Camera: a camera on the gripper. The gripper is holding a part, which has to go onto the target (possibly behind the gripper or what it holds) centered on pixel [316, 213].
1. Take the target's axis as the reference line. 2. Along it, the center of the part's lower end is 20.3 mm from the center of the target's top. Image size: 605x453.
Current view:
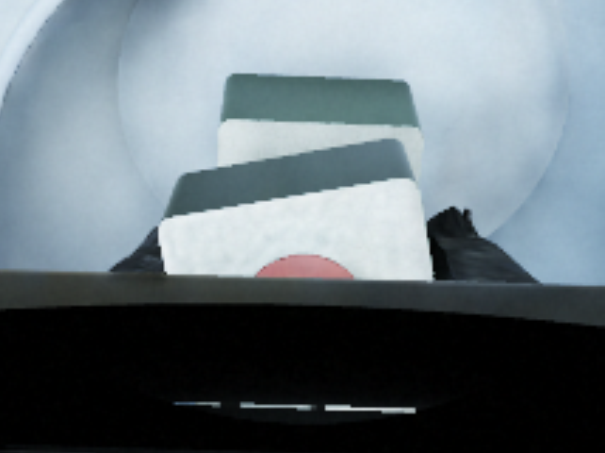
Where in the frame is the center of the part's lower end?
(306, 257)
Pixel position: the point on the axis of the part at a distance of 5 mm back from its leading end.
(307, 269)
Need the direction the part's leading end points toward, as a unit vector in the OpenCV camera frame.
[0.01, -0.21, 0.98]
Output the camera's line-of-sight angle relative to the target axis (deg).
31 degrees
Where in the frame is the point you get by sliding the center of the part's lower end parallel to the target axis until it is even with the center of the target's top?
(304, 195)
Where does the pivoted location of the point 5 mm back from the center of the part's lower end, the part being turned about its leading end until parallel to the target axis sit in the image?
(307, 274)
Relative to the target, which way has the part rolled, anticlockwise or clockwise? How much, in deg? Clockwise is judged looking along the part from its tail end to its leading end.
Anticlockwise, 13 degrees
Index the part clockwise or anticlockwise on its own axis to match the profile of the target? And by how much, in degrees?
Clockwise, 13 degrees
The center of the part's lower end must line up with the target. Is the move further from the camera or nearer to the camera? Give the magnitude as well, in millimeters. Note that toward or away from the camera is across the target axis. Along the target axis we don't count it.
Further, 3.8 mm
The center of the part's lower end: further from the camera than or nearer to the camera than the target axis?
Nearer
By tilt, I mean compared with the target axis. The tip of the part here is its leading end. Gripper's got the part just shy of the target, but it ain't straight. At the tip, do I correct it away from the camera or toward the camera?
Toward
